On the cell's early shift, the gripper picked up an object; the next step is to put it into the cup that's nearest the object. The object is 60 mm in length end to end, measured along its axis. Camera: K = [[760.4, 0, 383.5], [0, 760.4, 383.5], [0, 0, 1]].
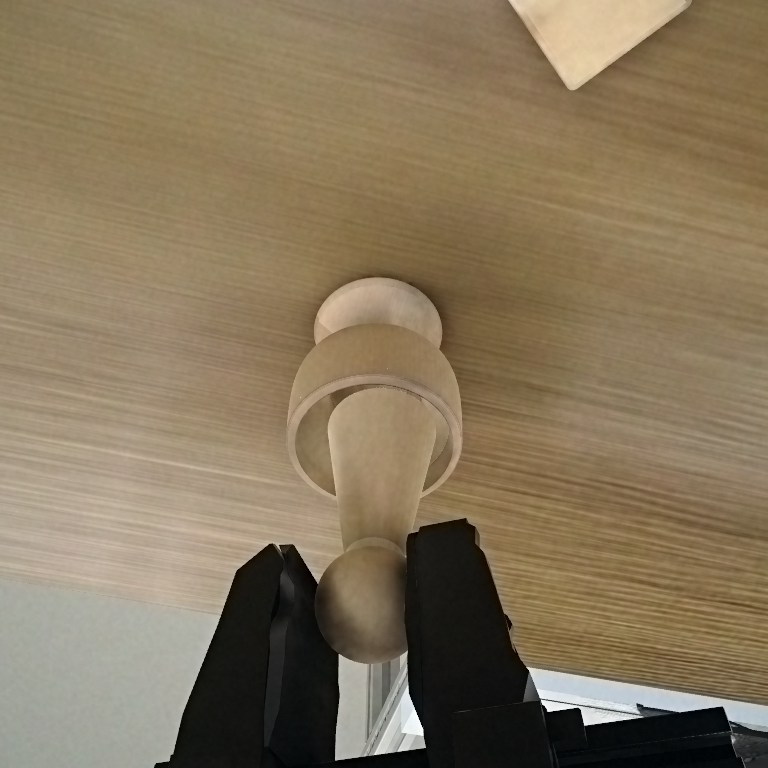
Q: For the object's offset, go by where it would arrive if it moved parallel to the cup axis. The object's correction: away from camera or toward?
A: Away from the camera.
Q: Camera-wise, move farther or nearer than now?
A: Farther
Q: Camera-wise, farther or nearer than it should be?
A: Nearer
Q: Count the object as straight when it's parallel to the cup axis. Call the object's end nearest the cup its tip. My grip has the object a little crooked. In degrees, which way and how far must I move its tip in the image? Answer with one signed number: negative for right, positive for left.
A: 2°
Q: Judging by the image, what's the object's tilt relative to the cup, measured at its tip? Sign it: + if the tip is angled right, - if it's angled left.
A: 2°
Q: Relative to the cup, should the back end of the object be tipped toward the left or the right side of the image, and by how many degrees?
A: Toward the right side, 2 degrees
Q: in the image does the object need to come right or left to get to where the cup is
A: left
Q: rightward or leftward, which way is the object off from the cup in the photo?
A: rightward
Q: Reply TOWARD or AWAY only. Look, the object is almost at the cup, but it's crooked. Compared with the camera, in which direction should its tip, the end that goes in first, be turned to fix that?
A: TOWARD
